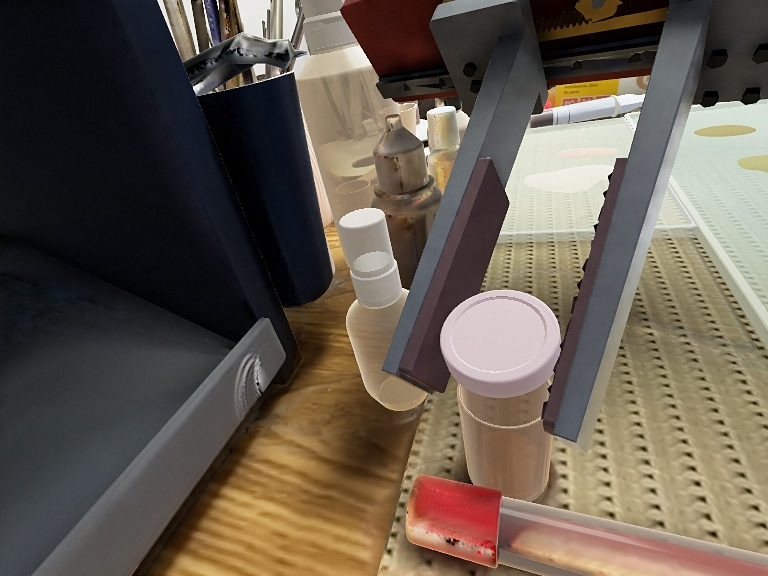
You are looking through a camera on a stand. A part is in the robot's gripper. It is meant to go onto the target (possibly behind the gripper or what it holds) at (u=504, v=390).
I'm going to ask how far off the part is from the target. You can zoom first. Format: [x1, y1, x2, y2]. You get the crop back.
[410, 270, 620, 480]
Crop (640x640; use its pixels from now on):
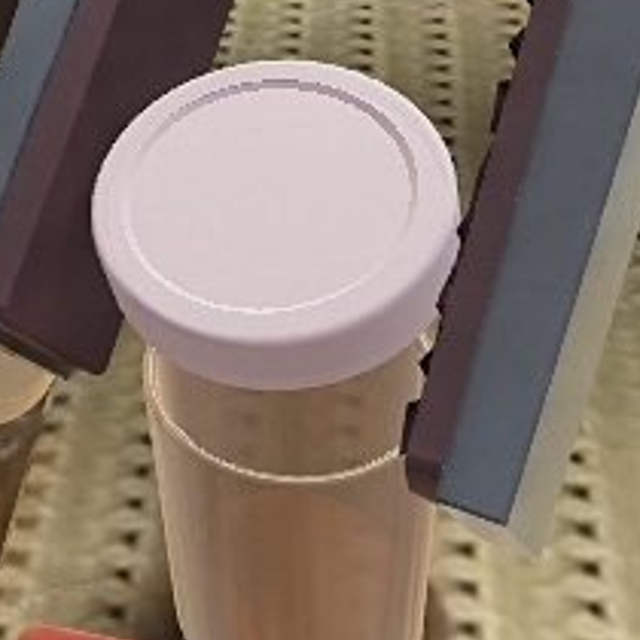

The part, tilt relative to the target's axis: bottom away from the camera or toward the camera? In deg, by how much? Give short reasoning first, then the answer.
If it were straight, the part would be seen about 47° from end-on
It's seen about 35° from end-on
Its top leans 47 - 35 = 12° toward the camera, so its bottom points away from the camera
Answer: away, 12°

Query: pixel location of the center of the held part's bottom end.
(276, 237)

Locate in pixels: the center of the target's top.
(287, 366)

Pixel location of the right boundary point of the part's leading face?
(462, 225)

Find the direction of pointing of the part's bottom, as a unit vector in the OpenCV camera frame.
[0.33, 0.67, 0.67]

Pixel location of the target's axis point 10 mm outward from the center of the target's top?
(283, 268)

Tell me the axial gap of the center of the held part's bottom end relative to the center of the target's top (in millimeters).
13.0 mm

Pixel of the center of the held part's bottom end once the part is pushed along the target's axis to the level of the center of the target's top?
(282, 366)

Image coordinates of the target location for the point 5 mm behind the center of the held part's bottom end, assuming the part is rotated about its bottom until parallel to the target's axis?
(273, 181)
